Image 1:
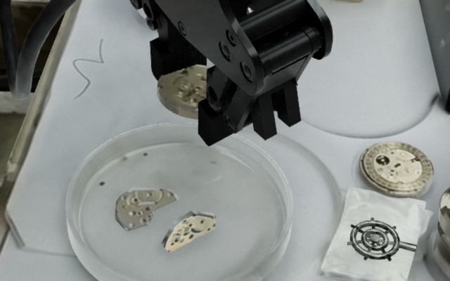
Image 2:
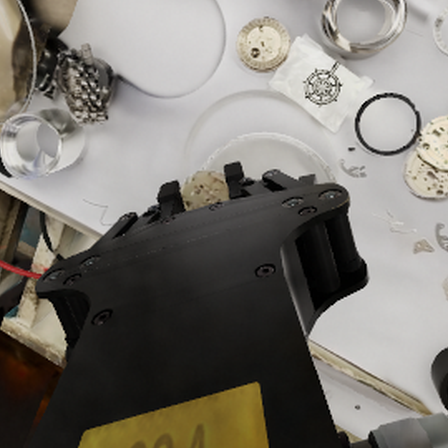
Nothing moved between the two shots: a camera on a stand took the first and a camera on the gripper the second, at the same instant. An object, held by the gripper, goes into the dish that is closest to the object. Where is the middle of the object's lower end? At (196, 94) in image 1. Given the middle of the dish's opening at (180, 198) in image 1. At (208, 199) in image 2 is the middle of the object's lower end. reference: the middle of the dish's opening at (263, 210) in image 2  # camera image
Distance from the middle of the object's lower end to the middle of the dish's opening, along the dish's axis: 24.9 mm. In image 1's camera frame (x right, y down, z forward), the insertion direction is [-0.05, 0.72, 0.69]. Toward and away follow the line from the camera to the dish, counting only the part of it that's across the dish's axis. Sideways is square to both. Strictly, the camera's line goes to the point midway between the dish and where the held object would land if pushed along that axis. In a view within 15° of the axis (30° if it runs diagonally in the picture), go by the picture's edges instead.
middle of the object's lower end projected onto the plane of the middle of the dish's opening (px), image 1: (194, 147)

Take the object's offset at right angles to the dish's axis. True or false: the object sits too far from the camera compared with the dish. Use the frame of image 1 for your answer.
True
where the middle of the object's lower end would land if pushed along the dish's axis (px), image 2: (219, 185)

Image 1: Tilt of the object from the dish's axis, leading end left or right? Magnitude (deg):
left, 5°

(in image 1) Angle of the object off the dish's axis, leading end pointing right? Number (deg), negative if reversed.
-5

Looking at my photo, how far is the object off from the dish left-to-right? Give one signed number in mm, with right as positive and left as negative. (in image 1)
+4.2 mm

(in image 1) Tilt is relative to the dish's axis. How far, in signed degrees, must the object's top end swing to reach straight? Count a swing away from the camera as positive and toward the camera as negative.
-3°

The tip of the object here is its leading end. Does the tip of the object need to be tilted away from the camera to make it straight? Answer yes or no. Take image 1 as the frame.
yes
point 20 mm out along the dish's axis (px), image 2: (259, 223)
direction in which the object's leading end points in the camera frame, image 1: [-0.13, 0.75, 0.65]
